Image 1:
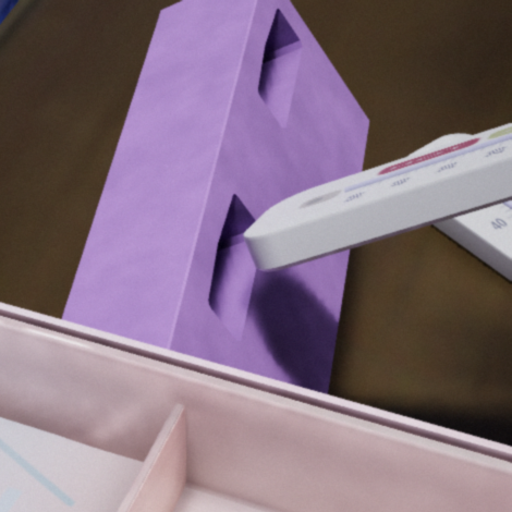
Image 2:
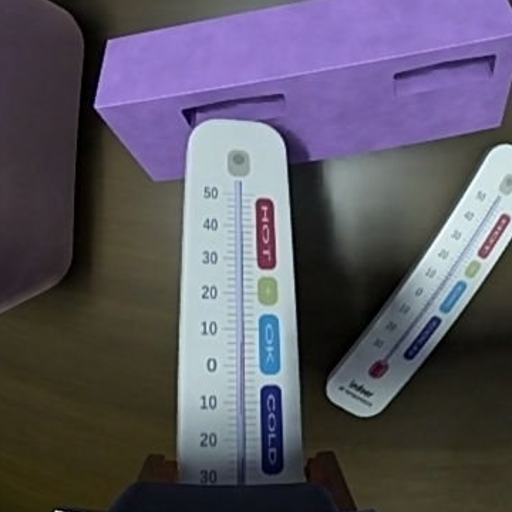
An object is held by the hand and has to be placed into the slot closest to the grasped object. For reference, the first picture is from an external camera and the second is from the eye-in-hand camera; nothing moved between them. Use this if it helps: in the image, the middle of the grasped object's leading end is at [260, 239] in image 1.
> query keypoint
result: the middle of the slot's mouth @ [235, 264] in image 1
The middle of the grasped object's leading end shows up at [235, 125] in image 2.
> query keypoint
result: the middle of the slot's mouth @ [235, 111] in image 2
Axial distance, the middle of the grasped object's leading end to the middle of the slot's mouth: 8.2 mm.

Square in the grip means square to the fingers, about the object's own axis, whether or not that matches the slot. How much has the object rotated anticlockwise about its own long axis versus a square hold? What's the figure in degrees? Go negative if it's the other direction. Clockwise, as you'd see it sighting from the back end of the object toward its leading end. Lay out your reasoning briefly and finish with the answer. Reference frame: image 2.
Across its leading end, its midline runs from [203, 123] to [267, 128]
Square in the fingers, that would run from [203, 126] to [268, 124]
So it's rolled about 11° clockwise
Final answer: -11
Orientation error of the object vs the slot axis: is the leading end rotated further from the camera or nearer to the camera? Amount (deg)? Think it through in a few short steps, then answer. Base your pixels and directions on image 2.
Leading end at [235, 125]
50 mm back along its center line: [237, 275]
If it were straight, that would be at [236, 273]
The difference has a component of 1.5 px further from the camera
At about 1.04 px/mm, that's 1.5 / 1.04 = 1.4 mm
Its back end leans asin(1.4 / 50) = 2° that way, so its leading end points nearer to the camera
Final answer: Nearer, 2°
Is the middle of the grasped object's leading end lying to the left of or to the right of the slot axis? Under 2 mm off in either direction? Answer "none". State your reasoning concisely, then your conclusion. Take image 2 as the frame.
Leading end at [235, 125], slot at [235, 111]
Gap along the axis ≈ 8.2 mm
Pushed straight in, it lands at [235, 105]
Its miss has a component of 0.4 px to the right
Scale that way ≈ 2.96 px/mm
Offset = 0.4 / 2.96 = 0.1 mm
Final answer: none
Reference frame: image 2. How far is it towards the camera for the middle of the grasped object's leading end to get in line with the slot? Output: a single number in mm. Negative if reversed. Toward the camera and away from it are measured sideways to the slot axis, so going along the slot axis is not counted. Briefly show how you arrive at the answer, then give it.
Image 2: leading end at [235, 125], slot at [235, 111]
Image 1: leading end at [260, 239], slot at [235, 264]
Let g be the gap along the axis, d the offset away from image 2's camera, and s the offset to the right in image 2
s ≈ 0.1 mm
In image 2 it looks 4.7 mm out along the axis: 0.82 g + 0.58 d = 4.7
In image 1 it looks -3.3 mm across the axis (down is positive): 0.93 d - 0.37 s = -3.3
Solving: g = 8.2 mm, d = -3.5 mm
Final answer: -3.5
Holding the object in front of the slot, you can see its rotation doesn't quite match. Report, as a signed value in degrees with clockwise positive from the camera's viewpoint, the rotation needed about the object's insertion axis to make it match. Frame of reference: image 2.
-24 degrees
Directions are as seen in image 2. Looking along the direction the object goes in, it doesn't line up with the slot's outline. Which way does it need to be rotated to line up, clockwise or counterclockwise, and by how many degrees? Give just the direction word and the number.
counterclockwise 24
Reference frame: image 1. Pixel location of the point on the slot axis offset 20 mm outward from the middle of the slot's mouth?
[316, 236]
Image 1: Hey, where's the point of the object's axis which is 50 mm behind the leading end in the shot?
[481, 169]
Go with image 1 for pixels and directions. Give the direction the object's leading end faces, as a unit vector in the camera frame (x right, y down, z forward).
[-0.82, 0.27, 0.51]
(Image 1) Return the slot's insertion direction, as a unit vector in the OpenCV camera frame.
[-0.80, 0.29, 0.52]
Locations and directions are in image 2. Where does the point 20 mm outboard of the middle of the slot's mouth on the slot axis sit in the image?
[235, 162]
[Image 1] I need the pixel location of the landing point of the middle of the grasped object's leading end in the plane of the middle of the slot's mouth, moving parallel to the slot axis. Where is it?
[228, 250]
